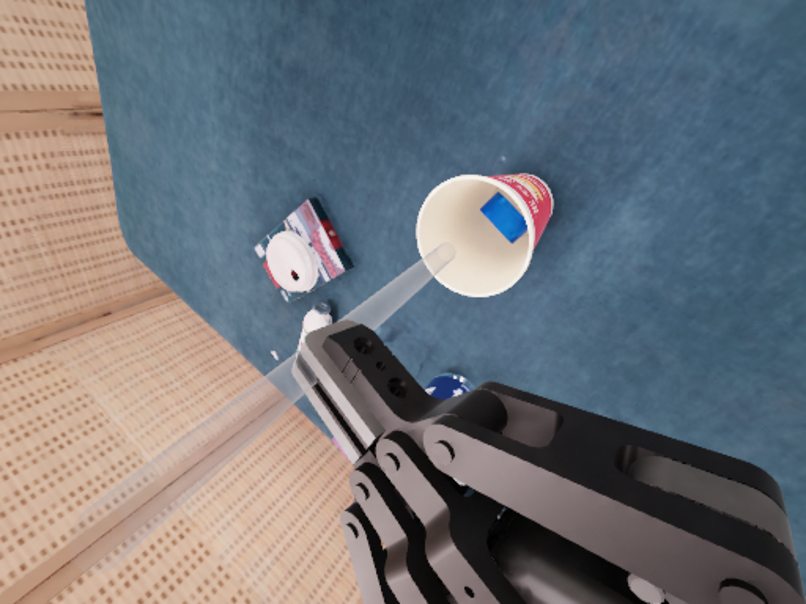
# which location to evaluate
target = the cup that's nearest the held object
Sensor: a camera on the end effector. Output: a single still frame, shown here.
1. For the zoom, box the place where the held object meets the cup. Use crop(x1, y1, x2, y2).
crop(370, 110, 600, 340)
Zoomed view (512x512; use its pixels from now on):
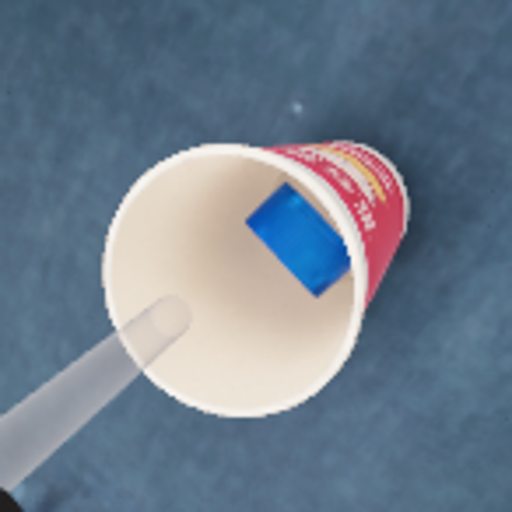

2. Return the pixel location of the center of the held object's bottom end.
[171, 315]

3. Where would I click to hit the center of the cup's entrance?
[221, 290]

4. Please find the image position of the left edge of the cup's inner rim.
[108, 270]

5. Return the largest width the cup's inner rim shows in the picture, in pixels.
262 px

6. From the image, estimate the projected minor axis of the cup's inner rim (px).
237 px

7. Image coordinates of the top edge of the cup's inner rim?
[233, 154]

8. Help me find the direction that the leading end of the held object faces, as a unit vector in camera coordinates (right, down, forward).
[0.45, -0.40, 0.80]

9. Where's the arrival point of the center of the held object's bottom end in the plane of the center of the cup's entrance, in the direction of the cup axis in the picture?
[217, 286]

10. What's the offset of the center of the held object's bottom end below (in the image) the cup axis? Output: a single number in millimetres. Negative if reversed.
-0.9

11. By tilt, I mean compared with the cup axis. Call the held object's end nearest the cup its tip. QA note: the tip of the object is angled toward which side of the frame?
Left

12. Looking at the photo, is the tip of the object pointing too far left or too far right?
It's pointing too far left.
